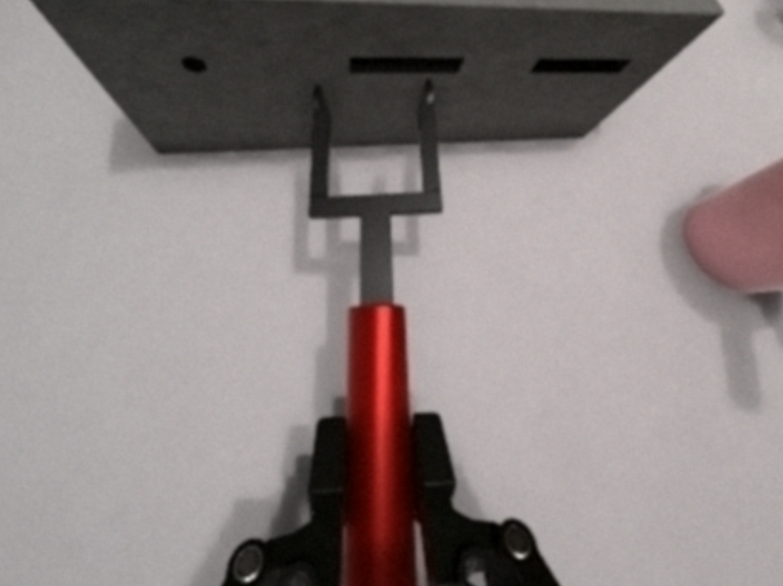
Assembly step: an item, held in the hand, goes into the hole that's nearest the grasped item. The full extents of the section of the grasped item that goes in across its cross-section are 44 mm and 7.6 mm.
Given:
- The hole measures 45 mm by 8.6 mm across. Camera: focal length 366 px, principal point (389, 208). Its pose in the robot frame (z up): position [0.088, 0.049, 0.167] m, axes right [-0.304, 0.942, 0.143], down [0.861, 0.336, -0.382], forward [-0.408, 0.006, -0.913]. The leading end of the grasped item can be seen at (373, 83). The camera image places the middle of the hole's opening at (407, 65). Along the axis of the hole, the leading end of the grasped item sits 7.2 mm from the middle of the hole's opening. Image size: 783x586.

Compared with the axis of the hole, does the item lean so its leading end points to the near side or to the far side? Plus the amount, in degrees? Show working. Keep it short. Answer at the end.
If it were straight, the item would be seen about 50° from end-on
It's seen about 51° from end-on
Its tail end leans 51 - 50 = 1° to the far side, so its leading end points to the near side
So: Near side, 1°
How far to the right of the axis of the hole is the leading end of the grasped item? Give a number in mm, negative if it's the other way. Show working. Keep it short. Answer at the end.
Leading end at (373, 83), hole at (407, 65)
Gap along the axis ≈ 7.2 mm
Pushed straight in, it lands at (370, 68)
Its miss has a component of 36.1 px left
Scale that way ≈ 2.59 px/mm
Offset = 36.1 / 2.59 = 13.9 mm
So: -13.9
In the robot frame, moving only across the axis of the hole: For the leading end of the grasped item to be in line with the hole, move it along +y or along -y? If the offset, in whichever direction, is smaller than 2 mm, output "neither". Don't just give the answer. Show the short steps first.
Move right ≈ 13.9 mm, along [-0.42, 0.87, 0.26]
Move to the far side ≈ 2.2 mm, along [-0.11, 0.24, -0.96]
y: 13.9 × 0.87 + 2.2 × 0.24 = 12.6 mm
So: +y
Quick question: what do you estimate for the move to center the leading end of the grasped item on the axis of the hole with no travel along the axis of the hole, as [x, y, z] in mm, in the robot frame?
[-6.1, 12.7, 1.5]
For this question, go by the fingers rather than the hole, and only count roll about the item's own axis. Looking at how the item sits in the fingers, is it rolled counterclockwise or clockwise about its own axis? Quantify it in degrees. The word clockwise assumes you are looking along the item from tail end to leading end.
Counterclockwise, 8°
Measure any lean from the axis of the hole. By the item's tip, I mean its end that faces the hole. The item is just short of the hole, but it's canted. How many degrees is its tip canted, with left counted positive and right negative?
-6°
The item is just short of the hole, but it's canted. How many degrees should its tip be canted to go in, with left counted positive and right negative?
+6°
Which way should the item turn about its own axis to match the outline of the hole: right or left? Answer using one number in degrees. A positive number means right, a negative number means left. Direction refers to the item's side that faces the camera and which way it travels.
11
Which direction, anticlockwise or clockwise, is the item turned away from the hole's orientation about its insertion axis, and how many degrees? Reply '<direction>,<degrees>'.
anticlockwise,11
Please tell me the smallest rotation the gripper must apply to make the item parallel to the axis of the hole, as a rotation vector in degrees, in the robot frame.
[1, -2, 6]
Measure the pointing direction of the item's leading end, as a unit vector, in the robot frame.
[-0.94, -0.34, 0.04]
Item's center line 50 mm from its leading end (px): (375, 206)
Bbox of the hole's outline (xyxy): [348, 56, 465, 73]
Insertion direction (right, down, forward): [-0.13, -0.92, 0.36]
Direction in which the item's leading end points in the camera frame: [-0.03, -0.94, 0.35]
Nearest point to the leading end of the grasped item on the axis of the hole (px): (409, 80)
